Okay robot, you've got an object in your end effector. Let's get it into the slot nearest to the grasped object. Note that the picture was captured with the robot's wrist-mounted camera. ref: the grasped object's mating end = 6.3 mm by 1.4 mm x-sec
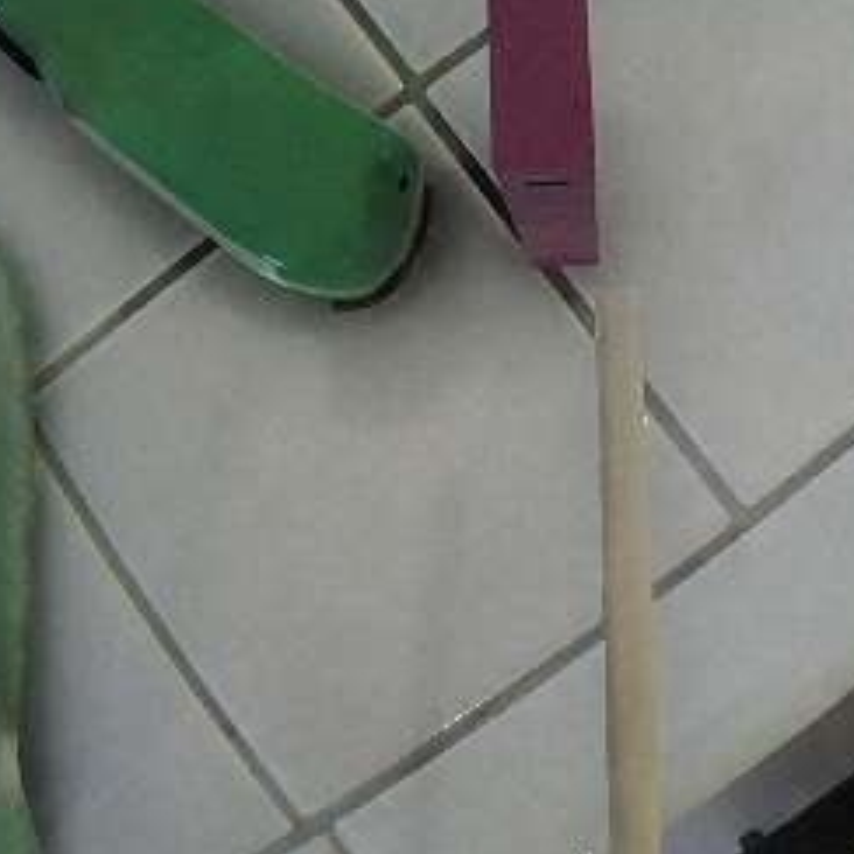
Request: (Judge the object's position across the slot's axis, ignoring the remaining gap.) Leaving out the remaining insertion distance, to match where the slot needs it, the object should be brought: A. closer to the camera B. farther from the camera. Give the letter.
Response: A

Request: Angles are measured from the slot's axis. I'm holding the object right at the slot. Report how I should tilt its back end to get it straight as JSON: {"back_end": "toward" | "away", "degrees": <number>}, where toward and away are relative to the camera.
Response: {"back_end": "away", "degrees": 16}

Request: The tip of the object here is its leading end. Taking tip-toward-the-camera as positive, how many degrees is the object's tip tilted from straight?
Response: -16 degrees

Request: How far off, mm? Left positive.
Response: -9 mm

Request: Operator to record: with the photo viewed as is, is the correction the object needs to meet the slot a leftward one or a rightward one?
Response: Leftward
